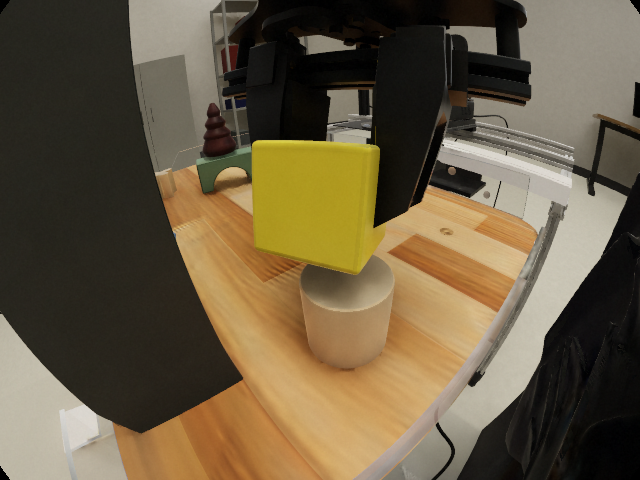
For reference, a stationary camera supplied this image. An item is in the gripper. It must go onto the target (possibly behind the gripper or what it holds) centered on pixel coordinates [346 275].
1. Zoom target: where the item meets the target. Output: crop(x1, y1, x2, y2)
crop(240, 80, 510, 350)
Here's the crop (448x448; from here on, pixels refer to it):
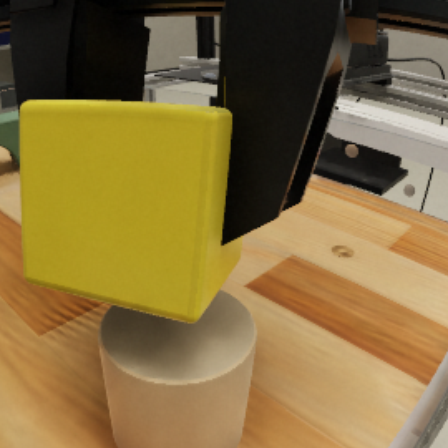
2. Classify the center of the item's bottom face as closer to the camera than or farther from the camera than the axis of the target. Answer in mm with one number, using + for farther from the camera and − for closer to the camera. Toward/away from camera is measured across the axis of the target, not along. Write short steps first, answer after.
Leading end at [141, 272], target at [177, 324]
Gap along the axis ≈ 9.4 mm
Pushed straight on, it lands at [144, 315]
Its miss has a component of 10.1 px farther from the camera
Scale that way ≈ 3.43 px/mm
Offset = 10.1 / 3.43 = 2.9 mm
Answer: +2.9
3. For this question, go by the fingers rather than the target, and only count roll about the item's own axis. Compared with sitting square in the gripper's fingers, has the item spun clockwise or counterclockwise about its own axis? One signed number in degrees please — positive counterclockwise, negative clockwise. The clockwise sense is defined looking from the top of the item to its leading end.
+5
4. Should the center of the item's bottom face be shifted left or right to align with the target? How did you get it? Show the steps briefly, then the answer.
Leading end at [141, 272], target at [177, 324]
Gap along the axis ≈ 9.4 mm
Pushed straight on, it lands at [144, 315]
Its miss has a component of 32.6 px left
Scale that way ≈ 5.49 px/mm
Offset = 32.6 / 5.49 = 5.9 mm
Answer: Right
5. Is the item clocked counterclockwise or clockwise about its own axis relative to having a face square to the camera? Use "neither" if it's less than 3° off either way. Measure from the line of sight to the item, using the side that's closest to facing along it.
Clockwise
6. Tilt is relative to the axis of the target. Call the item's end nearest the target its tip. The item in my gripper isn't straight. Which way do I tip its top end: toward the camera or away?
Toward the camera.
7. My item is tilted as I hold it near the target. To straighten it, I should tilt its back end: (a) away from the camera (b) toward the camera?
b
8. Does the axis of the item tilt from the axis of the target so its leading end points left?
Yes
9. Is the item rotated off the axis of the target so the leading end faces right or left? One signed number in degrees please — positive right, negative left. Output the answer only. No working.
-6
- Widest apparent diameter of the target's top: 159 px
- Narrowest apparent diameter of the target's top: 102 px
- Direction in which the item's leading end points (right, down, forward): [-0.04, 0.93, 0.36]
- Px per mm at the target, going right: 5.6
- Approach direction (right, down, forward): [0.07, 0.85, 0.52]
